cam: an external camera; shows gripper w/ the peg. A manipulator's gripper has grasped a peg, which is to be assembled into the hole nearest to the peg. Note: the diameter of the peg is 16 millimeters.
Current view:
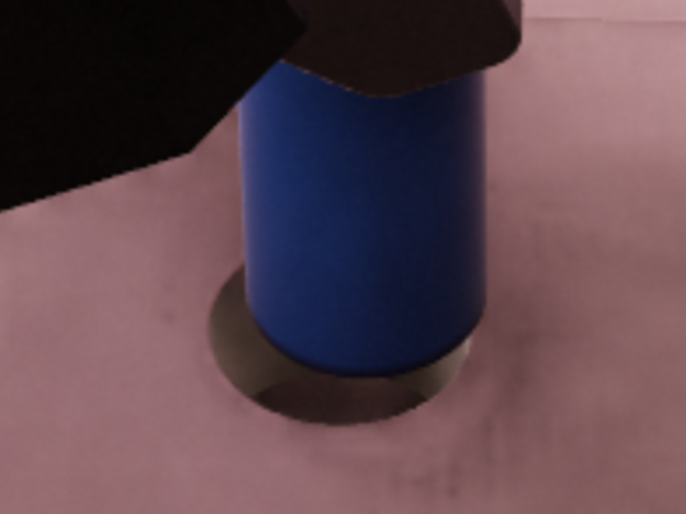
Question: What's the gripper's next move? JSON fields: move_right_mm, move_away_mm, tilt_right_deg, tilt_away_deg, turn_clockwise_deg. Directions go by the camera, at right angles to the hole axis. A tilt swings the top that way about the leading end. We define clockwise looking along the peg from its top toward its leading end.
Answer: {"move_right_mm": -1.8, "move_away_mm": 0.0, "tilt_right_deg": 2, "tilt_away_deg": 1, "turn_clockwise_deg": 0}
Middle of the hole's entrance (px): [339, 327]
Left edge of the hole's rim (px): [209, 326]
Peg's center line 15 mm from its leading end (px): [362, 136]
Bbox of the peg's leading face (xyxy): [246, 207, 488, 384]
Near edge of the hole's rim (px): [338, 423]
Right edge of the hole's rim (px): [470, 328]
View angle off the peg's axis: 43 degrees
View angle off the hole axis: 43 degrees
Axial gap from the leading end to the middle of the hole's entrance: 3.3 mm
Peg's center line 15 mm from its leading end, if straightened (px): [369, 134]
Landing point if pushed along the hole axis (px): [366, 328]
